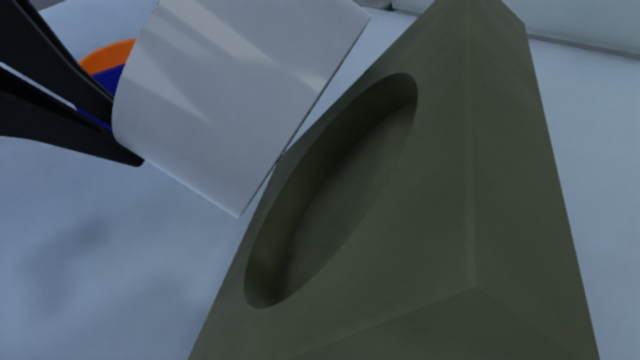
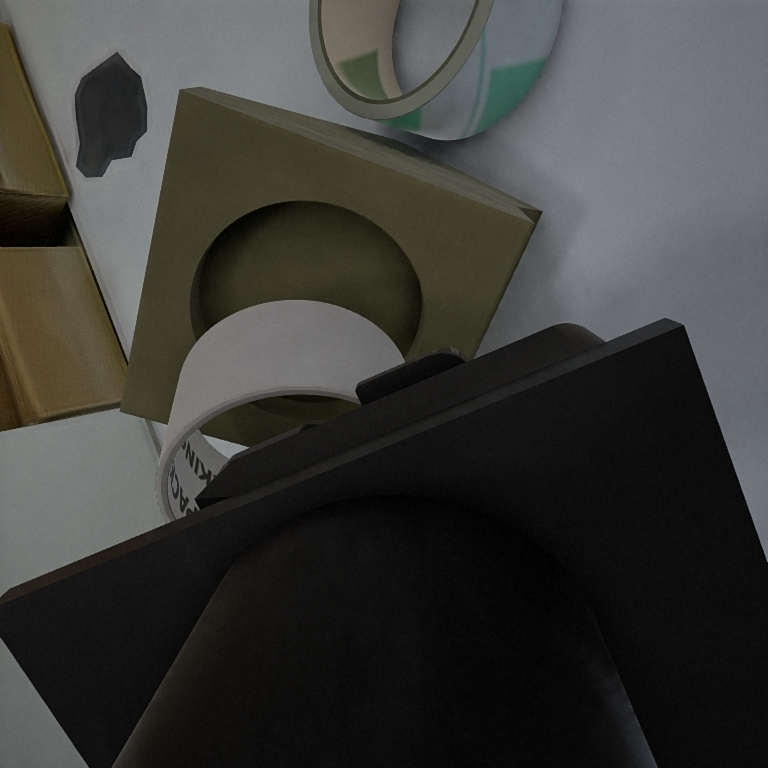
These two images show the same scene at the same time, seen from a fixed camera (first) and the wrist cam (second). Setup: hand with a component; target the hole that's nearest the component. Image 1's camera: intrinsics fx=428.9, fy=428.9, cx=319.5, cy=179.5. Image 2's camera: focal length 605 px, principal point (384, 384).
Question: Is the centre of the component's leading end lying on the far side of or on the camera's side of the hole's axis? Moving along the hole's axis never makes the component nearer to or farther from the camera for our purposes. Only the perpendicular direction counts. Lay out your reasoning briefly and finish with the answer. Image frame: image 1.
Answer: Image 1: leading end at (304, 120), hole at (320, 183)
Image 2: leading end at (297, 400), hole at (308, 320)
Let g be the gap along the axis, d the offset away from image 1's camera, and s the offset downward in image 1
s ≈ -14.0 mm
In image 1 it looks 17.4 mm out along the axis: 0.96 g + 0.29 d + 0.02 s = 17.4
In image 2 it looks 29.2 mm out along the axis: 0.38 g + 0.75 d - 0.54 s = 29.2
Solving: g = 11.5 mm, d = 23.1 mm
Final answer: far side

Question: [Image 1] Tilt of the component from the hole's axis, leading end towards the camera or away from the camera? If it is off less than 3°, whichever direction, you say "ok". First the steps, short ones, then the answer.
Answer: If it were straight, the component would be seen about 80° from end-on
It's seen about 90° from end-on
Its tail end leans 90 - 80 = 10° away from the camera, so its leading end points towards the camera
Final answer: towards

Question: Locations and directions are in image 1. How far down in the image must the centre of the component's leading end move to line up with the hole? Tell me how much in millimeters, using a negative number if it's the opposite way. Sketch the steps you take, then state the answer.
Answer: Leading end at (304, 120), hole at (320, 183)
Gap along the axis ≈ 11.5 mm
Pushed straight in, it lands at (329, 138)
Its miss has a component of 41.4 px up in the image
Scale that way ≈ 2.96 px/mm
Offset = 41.4 / 2.96 = 14.0 mm
Final answer: 14.0
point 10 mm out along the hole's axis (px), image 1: (294, 165)
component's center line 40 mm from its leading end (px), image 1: (208, 55)
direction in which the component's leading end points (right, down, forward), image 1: [0.83, 0.55, 0.10]
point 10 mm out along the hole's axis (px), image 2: (306, 331)
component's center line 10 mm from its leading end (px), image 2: (297, 417)
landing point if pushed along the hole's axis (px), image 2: (300, 385)
